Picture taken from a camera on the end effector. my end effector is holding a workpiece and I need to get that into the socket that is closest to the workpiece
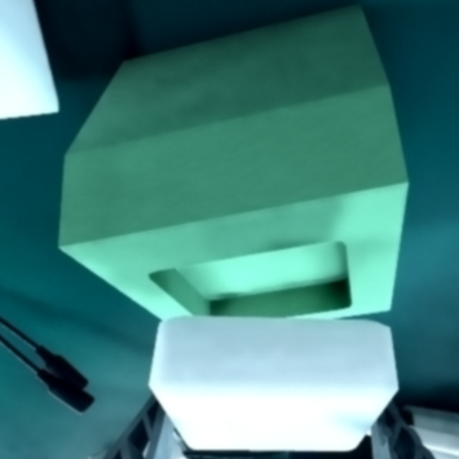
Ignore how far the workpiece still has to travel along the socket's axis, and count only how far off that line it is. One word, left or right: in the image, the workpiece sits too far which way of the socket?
right

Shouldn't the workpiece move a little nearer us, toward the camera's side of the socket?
No

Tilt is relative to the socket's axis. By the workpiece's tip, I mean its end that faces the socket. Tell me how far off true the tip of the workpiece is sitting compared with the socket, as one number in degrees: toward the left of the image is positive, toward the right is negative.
-5.1°

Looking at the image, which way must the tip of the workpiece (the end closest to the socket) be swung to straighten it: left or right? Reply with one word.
left

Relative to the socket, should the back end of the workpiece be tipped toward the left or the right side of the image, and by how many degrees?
Toward the right side, 5.1 degrees

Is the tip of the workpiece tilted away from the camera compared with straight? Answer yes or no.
yes

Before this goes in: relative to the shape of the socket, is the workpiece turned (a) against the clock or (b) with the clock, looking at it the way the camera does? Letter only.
b

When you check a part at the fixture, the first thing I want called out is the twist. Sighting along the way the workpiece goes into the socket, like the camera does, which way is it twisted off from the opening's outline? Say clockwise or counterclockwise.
clockwise

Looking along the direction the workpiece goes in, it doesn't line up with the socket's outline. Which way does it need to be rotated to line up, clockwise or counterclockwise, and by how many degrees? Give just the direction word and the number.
counterclockwise 13.6
